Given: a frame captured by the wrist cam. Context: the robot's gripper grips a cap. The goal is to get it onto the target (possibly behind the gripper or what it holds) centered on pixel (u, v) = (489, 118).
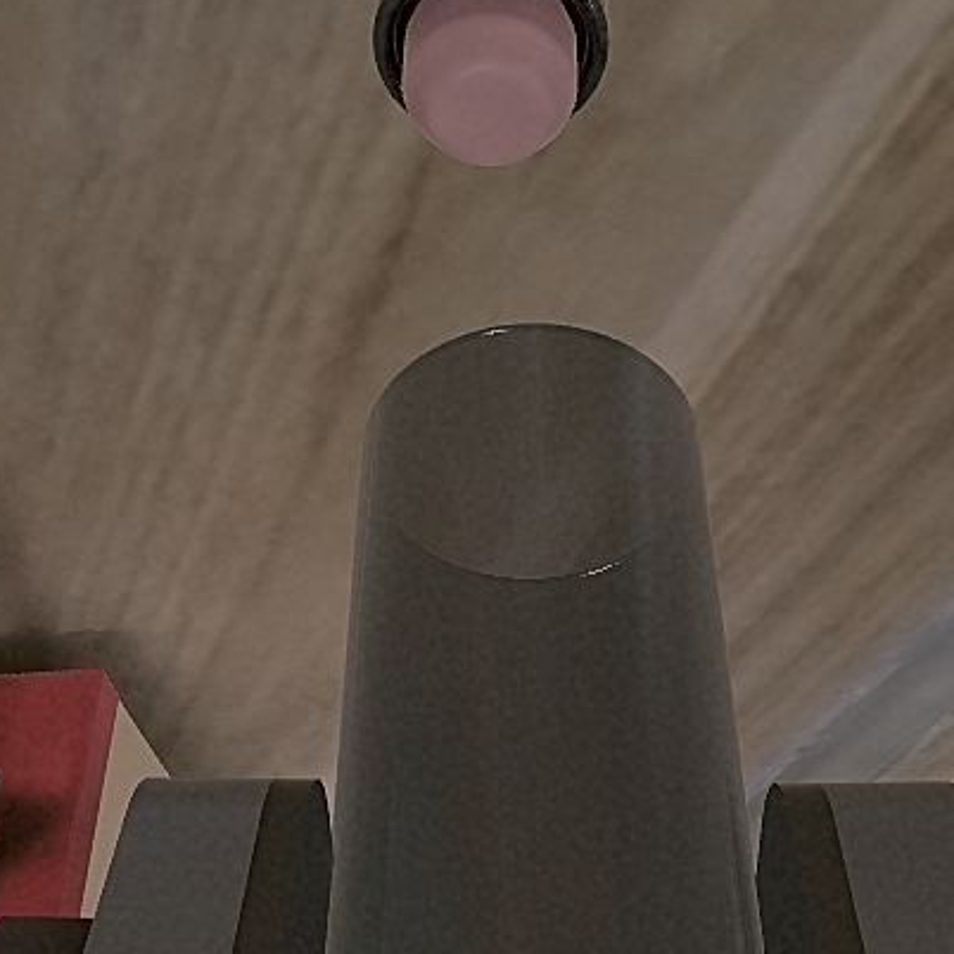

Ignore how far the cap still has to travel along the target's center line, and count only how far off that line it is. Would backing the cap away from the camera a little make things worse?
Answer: No

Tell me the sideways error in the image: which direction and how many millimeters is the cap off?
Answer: Right, 2.8 mm

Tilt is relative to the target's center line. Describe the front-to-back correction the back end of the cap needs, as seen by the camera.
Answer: Leaning away from the camera

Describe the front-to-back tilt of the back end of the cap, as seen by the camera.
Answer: Leaning toward the camera
